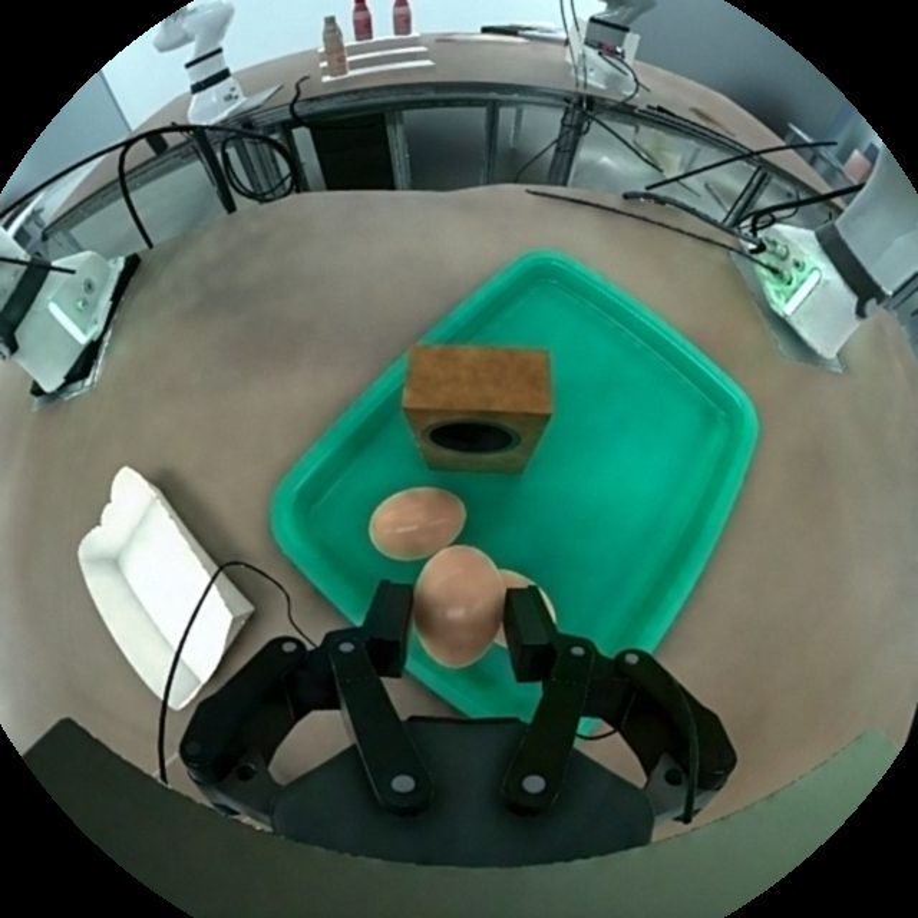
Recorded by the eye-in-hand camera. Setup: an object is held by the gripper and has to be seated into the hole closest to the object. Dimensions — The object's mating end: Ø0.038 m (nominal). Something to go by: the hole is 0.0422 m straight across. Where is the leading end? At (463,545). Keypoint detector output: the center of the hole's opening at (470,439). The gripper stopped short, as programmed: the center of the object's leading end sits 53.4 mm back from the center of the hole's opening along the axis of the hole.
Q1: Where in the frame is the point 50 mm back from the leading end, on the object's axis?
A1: (455,647)

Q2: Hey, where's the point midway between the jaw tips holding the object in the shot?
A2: (458,598)

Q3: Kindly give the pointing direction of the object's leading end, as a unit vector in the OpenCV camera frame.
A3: [0.08, -0.98, 0.18]

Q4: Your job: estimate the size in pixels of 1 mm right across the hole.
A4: 2.0

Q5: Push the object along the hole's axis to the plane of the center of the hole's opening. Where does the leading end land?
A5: (469,437)

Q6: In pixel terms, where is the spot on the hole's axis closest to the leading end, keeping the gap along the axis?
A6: (465,545)

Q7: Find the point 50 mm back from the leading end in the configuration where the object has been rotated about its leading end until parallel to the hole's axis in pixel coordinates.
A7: (457,650)

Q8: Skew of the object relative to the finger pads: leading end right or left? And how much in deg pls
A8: right, 2°

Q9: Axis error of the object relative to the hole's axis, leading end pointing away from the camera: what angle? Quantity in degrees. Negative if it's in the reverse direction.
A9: -6

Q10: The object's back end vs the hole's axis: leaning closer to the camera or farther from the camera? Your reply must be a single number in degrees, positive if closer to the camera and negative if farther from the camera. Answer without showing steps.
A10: -6
